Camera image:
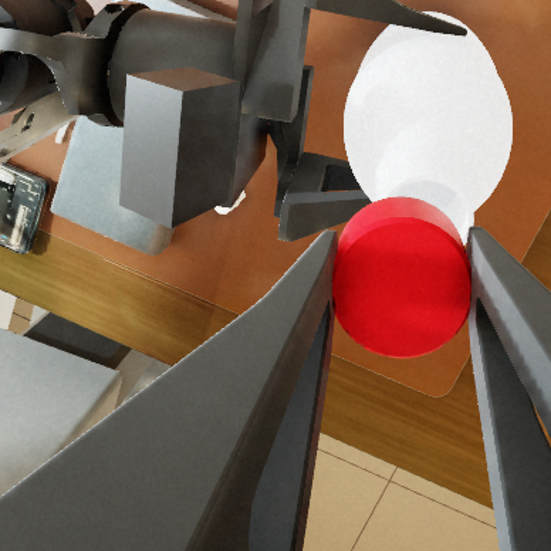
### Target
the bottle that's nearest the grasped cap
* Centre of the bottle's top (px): (426, 219)
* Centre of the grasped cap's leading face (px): (400, 259)
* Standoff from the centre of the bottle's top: 13.9 mm
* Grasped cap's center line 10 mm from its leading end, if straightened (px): (398, 284)
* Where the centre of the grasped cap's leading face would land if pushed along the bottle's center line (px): (403, 231)

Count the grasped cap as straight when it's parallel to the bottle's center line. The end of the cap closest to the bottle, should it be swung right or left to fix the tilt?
It should be swung right.

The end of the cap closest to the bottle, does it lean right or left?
It leans left.

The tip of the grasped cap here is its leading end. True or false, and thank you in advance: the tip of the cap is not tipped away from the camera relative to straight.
False

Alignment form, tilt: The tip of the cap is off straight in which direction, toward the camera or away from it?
The tip is off straight by 8° away from the camera.

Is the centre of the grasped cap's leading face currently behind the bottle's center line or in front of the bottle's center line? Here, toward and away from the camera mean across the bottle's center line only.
Behind

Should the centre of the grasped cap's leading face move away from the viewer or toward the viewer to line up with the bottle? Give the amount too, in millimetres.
Toward, 3.9 mm
